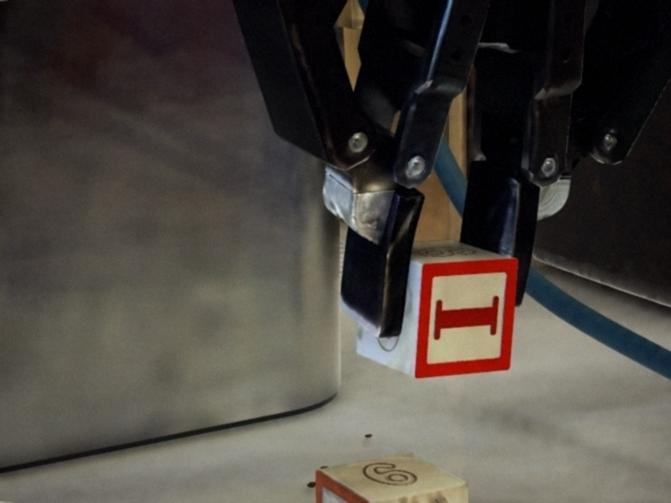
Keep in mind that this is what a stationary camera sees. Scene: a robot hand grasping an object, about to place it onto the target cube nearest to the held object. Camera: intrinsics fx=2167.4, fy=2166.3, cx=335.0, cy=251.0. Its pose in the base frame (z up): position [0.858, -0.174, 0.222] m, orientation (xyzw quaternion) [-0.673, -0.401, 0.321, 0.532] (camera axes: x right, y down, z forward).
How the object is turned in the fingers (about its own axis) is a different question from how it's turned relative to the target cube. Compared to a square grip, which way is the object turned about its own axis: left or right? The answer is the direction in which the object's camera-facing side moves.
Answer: Left
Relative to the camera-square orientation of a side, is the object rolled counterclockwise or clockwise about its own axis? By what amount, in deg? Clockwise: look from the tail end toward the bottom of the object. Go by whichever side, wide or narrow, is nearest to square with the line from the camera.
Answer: 33 deg counterclockwise
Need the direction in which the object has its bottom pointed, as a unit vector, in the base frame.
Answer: [0.03, -0.07, -1.00]
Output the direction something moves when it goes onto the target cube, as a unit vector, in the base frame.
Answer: [0.00, 0.00, -1.00]
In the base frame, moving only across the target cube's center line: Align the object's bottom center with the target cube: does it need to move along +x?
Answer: No
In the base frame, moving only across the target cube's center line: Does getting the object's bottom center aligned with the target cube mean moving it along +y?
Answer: No
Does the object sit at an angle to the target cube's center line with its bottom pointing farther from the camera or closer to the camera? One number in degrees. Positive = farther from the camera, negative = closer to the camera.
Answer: -4
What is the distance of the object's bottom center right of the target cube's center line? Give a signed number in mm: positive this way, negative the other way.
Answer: 11
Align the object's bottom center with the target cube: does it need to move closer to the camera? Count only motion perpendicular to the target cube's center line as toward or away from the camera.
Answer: No
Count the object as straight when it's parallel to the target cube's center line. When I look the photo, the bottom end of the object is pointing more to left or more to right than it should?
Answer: left
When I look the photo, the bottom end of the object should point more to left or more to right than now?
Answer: right
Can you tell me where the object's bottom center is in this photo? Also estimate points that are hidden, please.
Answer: (431, 361)
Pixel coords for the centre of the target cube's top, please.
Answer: (391, 475)
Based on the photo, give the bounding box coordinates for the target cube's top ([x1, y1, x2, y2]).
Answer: [314, 451, 469, 502]
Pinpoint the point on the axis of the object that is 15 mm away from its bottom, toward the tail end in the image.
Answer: (434, 305)
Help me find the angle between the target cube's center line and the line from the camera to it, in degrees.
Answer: 71
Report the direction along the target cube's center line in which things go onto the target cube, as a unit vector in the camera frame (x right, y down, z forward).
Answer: [0.01, 0.97, 0.23]
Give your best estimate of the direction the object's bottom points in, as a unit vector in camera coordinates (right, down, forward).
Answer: [-0.05, 0.98, 0.17]
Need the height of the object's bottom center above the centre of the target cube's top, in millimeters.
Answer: 33
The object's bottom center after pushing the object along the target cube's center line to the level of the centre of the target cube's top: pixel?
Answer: (430, 481)
